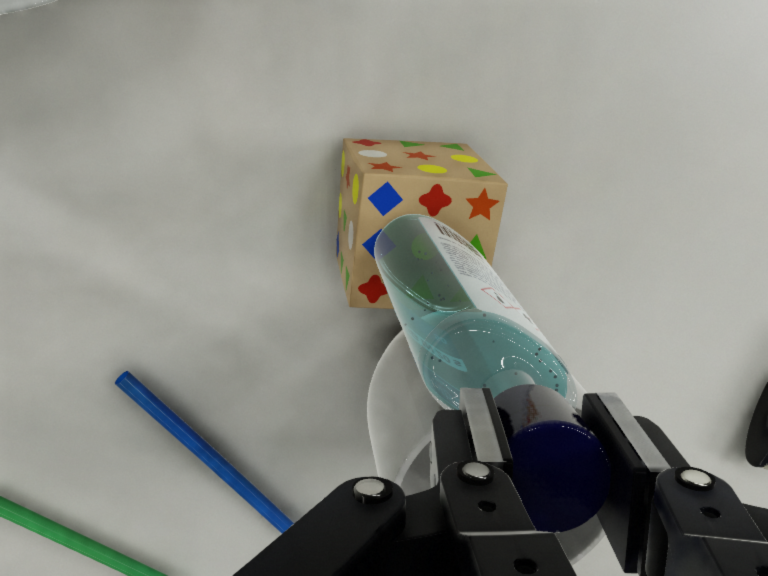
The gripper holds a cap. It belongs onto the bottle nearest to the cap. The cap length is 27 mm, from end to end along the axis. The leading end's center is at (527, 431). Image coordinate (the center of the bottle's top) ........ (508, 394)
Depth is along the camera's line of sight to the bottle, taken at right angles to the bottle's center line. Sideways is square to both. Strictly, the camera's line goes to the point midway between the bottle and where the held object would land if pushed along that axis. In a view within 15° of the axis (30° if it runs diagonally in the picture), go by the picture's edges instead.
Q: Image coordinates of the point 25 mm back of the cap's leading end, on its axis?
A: (551, 476)

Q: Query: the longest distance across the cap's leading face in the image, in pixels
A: 100 px

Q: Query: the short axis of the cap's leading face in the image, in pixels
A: 94 px

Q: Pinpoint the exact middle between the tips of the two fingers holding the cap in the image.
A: (530, 431)

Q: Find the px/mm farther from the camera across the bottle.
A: 3.1

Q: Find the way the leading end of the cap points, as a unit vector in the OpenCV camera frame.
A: [0.01, -0.17, 0.99]

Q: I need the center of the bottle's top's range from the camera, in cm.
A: 18.9 cm

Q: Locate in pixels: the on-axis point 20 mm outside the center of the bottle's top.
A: (535, 441)

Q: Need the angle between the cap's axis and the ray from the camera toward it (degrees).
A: 23.6 deg

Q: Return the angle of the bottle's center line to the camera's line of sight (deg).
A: 38.5 deg

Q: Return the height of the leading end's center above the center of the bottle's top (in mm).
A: 16.1 mm

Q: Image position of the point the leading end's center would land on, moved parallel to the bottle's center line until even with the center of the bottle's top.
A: (506, 394)

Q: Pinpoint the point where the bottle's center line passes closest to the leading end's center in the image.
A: (529, 431)

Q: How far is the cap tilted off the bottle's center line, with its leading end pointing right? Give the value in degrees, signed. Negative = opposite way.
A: 1.1

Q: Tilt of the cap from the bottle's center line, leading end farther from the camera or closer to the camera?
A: farther

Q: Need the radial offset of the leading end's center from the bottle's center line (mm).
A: 0.4 mm

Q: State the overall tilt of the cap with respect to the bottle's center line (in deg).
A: 18.2 deg
